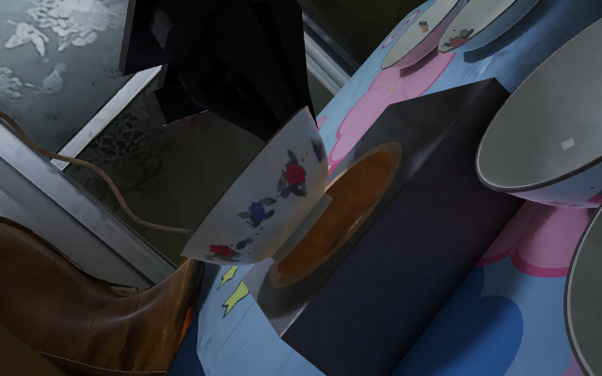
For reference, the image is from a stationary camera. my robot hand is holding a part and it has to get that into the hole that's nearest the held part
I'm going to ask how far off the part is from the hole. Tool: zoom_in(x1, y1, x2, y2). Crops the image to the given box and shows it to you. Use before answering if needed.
zoom_in(140, 36, 480, 376)
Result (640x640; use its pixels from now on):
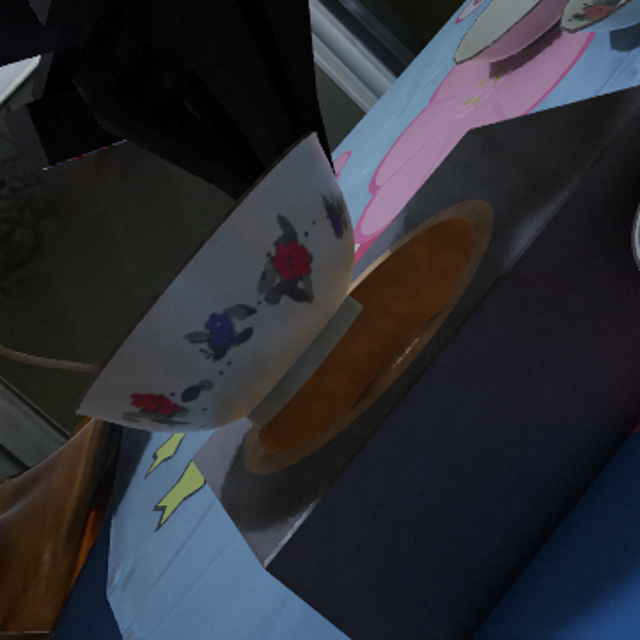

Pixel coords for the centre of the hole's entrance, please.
(362, 331)

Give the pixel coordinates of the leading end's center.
(311, 367)

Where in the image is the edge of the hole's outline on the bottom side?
(261, 447)

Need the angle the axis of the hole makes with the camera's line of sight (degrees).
74 deg

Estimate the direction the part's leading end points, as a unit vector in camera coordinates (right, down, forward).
[0.77, 0.64, 0.01]

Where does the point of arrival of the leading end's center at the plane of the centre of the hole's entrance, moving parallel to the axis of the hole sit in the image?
(328, 381)

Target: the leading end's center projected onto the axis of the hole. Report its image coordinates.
(346, 317)

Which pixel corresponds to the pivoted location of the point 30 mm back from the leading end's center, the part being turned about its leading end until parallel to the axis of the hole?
(220, 288)

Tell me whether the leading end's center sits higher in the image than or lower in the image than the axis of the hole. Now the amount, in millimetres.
lower, 15.3 mm

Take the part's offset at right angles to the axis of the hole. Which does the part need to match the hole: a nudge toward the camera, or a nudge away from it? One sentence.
It needs a nudge away from the camera.

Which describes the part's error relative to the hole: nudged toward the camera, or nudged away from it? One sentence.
It's nudged toward the camera.

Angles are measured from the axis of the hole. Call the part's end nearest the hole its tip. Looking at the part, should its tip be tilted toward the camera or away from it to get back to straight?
away

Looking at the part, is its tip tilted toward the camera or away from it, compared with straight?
toward

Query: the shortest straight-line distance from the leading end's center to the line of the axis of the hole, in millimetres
16.6 mm
